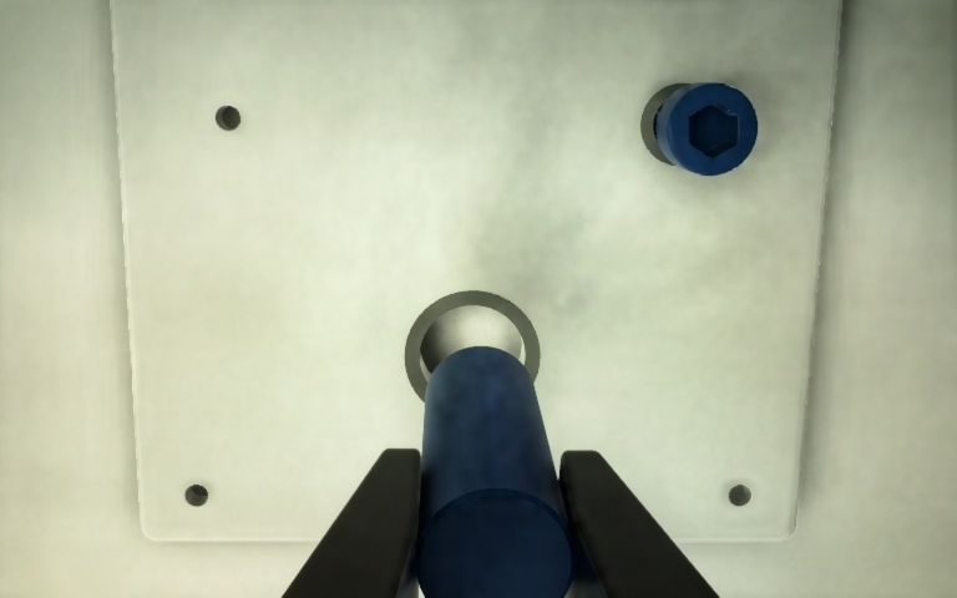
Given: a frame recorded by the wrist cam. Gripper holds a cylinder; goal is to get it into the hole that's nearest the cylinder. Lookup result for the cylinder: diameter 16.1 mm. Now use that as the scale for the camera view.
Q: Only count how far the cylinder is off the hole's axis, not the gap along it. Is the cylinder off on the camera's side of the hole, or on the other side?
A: the other side

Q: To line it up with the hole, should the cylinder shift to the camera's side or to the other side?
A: the camera's side

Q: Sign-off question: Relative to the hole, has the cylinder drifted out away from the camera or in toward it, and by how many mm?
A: Out away from the camera, 1.7 mm

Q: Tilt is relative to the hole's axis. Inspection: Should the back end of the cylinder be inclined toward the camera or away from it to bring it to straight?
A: The back end should be inclined 2° toward the camera.

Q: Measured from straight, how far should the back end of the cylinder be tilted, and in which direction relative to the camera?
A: 2°, toward the camera
